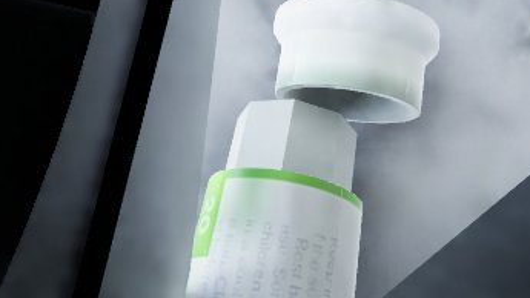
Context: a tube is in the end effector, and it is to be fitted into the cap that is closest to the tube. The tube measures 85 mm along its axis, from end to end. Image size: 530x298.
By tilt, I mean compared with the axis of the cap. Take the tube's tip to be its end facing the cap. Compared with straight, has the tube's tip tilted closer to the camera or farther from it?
Farther from the camera.
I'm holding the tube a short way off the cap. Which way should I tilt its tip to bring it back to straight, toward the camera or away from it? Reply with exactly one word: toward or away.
toward
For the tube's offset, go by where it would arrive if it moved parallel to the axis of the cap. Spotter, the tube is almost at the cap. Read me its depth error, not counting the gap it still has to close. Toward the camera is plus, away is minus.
-2 mm
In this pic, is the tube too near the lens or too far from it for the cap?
Too far
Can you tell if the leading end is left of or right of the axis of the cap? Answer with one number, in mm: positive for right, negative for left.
-9
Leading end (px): [297, 125]
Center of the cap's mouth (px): [346, 105]
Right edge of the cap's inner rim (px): [410, 115]
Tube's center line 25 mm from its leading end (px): [274, 258]
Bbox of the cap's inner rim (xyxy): [283, 87, 410, 121]
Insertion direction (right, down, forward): [0.15, -0.92, 0.36]
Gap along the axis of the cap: 5 mm
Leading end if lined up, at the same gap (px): [343, 130]
